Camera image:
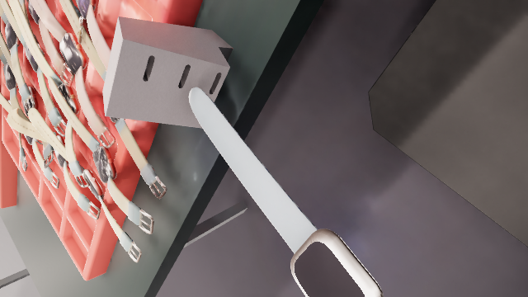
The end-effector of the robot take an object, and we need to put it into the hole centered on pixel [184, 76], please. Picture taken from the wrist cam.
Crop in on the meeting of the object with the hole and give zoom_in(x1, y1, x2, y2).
zoom_in(140, 30, 260, 150)
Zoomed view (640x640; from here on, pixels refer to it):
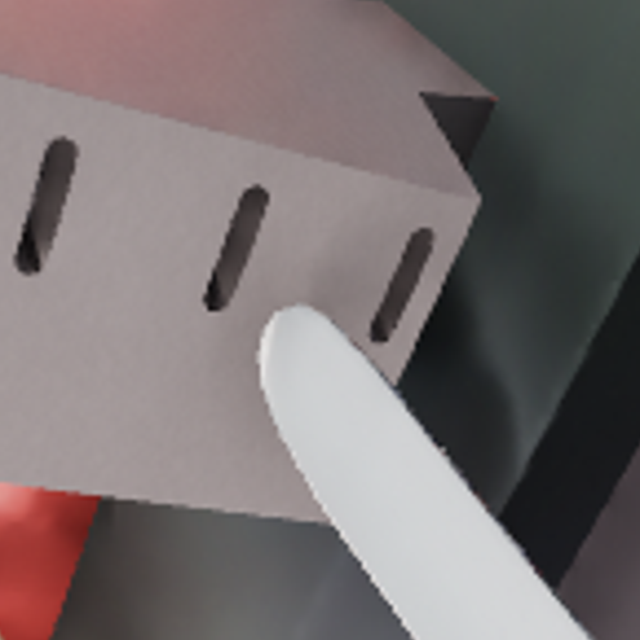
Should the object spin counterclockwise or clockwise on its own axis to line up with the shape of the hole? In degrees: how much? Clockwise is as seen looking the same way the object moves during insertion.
counterclockwise, 0.9°
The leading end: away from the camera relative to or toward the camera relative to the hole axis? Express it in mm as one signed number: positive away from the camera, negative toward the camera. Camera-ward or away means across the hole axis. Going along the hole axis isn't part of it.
8.9
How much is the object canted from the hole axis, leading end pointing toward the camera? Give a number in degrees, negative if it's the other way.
4.8
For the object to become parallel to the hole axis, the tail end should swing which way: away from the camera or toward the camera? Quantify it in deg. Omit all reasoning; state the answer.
toward, 4.8°
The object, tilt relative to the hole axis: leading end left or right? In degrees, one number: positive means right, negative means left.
-10.2
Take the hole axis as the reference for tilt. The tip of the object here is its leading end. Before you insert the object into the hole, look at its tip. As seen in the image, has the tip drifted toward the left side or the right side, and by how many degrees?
The left side, 10.2 degrees
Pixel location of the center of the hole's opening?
[236, 250]
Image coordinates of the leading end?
[272, 330]
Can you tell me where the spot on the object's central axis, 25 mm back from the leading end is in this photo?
[355, 443]
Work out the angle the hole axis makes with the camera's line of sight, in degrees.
34.4°
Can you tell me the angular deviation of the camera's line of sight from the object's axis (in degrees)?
43.1°
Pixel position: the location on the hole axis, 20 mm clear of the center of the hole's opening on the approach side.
[271, 338]
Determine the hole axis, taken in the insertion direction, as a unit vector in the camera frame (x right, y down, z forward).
[-0.38, -0.70, 0.61]
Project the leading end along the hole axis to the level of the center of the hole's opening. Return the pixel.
[260, 301]
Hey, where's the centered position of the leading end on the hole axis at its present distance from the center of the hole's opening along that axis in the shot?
[247, 279]
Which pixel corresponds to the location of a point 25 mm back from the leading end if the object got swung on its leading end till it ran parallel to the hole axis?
[318, 446]
